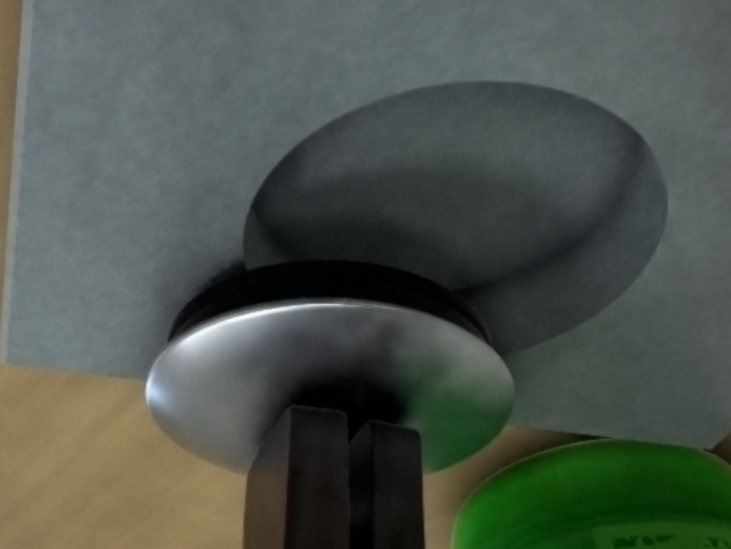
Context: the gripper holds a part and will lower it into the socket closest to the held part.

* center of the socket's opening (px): (451, 244)
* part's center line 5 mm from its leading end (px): (328, 385)
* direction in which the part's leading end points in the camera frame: [0.04, -0.81, 0.58]
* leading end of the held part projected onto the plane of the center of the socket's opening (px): (327, 338)
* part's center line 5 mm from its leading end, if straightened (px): (330, 384)
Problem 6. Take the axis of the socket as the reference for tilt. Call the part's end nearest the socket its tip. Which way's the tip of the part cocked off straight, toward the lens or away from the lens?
Toward
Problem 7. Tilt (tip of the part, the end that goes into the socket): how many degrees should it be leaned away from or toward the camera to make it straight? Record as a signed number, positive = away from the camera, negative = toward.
3°
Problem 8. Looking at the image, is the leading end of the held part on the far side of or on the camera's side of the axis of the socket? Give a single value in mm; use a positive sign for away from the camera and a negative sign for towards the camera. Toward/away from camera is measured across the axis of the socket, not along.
+17.6
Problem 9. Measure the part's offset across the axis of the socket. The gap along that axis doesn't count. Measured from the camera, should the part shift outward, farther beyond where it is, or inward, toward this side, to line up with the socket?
Inward
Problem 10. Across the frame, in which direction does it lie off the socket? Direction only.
left
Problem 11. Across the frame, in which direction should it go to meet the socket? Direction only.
right
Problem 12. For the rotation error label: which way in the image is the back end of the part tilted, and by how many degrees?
Left, 4°
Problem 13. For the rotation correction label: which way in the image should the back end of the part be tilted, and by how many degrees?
Right, 4°
